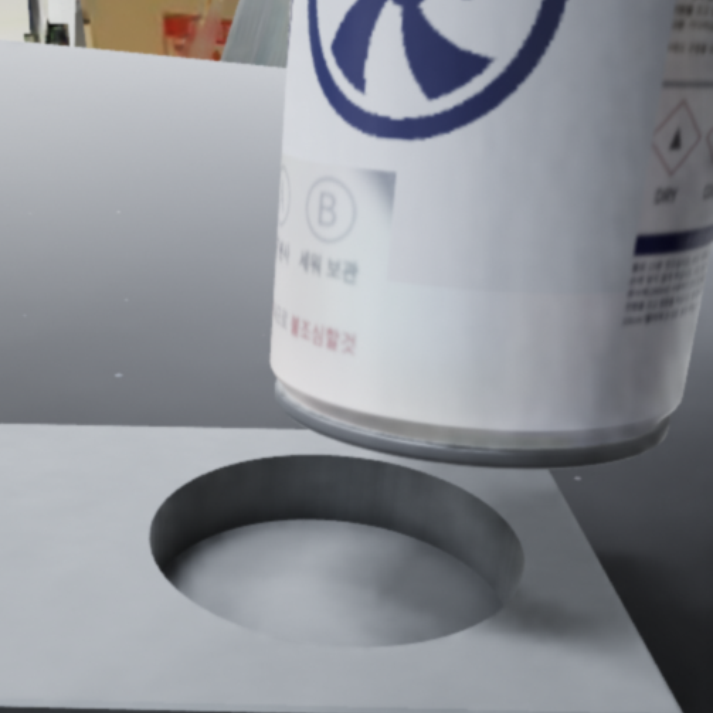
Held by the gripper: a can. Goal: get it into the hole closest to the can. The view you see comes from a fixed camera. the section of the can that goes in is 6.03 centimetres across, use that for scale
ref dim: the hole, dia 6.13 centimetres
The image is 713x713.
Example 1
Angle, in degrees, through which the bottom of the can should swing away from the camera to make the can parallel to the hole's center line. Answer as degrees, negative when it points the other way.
8
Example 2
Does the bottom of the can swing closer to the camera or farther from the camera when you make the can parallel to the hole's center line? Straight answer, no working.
farther
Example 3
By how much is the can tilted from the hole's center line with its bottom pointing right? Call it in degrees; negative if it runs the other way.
1
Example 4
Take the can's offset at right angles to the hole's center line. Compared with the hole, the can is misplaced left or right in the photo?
Right
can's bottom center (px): (464, 407)
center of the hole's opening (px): (334, 537)
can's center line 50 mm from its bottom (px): (506, 58)
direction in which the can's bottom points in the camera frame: [-0.02, 0.93, 0.37]
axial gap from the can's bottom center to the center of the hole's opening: 25 mm
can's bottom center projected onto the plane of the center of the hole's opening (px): (444, 545)
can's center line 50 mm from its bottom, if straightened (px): (515, 62)
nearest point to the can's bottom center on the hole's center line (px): (346, 400)
